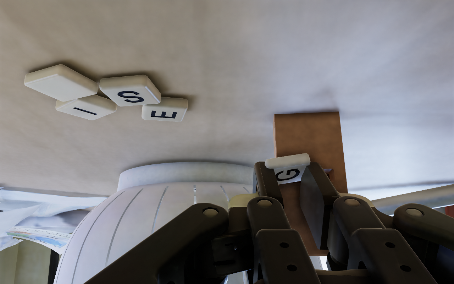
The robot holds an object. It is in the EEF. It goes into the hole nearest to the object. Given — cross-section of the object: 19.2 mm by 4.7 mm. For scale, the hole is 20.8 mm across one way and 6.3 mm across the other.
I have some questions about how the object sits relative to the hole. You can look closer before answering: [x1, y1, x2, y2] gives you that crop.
[210, 70, 400, 260]
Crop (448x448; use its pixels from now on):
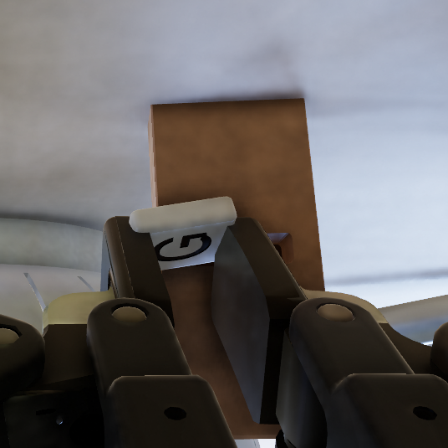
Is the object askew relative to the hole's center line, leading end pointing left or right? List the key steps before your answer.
Leading end at (172, 259)
10 mm back along its center line: (178, 236)
If it were straight, that would be at (176, 249)
The difference has a component of 2.9 px right
At about 5.37 px/mm, that's 2.9 / 5.37 = 0.5 mm
Its tail end leans asin(0.5 / 10) = 3° that way, so its leading end points left
So: left
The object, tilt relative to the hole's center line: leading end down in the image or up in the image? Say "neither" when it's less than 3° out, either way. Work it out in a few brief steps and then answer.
Leading end at (172, 259)
10 mm back along its center line: (178, 236)
If it were straight, that would be at (176, 249)
The difference has a component of 13.6 px up in the image
At about 5.25 px/mm, that's 13.6 / 5.25 = 2.6 mm
Its tail end leans asin(2.6 / 10) = 15° that way, so its leading end points down in the image
So: down
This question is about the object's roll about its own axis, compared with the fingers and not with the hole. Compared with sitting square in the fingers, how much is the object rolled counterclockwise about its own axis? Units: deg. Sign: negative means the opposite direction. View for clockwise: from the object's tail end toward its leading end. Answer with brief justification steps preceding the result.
Across its leading end, its midline runs from (124, 266) to (219, 251)
Square in the fingers, that would run from (123, 259) to (220, 258)
So it's rolled about 9° counterclockwise
So: 9
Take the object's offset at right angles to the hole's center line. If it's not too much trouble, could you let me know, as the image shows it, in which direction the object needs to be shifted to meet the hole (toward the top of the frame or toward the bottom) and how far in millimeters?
Toward the top of the frame, 2.3 mm
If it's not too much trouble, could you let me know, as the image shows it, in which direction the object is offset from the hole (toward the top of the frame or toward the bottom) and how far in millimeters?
Toward the bottom of the frame, 2.3 mm
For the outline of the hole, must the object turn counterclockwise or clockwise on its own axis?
clockwise
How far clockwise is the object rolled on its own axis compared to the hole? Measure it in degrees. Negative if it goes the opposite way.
-9
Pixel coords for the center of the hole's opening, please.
(240, 249)
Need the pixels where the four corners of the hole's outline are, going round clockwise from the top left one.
(187, 235), (291, 232), (294, 263), (189, 266)
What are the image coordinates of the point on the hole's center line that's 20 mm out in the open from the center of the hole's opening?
(257, 227)
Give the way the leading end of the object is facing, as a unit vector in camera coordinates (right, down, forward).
[0.01, 0.52, 0.85]
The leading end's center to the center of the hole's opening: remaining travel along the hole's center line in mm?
Can't tell exactly when looking along the axis: about 0 to 9 mm. A side view would settle it.
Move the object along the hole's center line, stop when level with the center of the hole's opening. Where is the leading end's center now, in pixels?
(171, 262)
